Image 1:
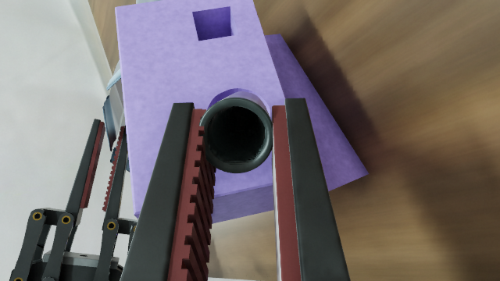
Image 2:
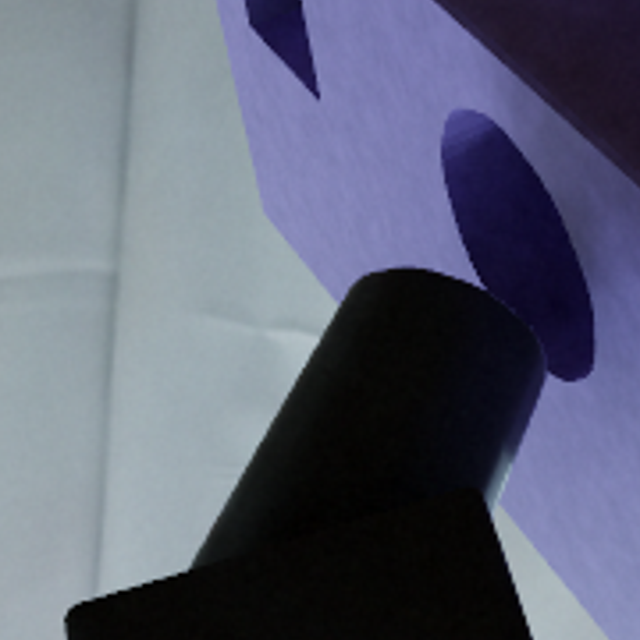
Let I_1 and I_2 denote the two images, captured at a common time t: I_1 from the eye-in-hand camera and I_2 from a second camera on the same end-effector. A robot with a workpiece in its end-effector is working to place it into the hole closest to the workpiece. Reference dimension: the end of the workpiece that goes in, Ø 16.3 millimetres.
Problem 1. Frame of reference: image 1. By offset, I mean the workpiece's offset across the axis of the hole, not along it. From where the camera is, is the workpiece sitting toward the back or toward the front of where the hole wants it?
front

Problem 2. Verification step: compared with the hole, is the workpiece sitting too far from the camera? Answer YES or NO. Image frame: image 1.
NO

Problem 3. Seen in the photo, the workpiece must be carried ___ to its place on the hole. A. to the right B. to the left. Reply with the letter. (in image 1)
B

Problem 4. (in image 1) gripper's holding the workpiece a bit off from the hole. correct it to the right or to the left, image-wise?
to the left

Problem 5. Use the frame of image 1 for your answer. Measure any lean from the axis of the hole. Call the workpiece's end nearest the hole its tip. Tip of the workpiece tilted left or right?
Right

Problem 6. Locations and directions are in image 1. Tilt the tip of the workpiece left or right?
Left

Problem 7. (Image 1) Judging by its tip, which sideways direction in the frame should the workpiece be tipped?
Left

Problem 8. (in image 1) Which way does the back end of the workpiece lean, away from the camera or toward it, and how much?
Toward the camera, 38 degrees.
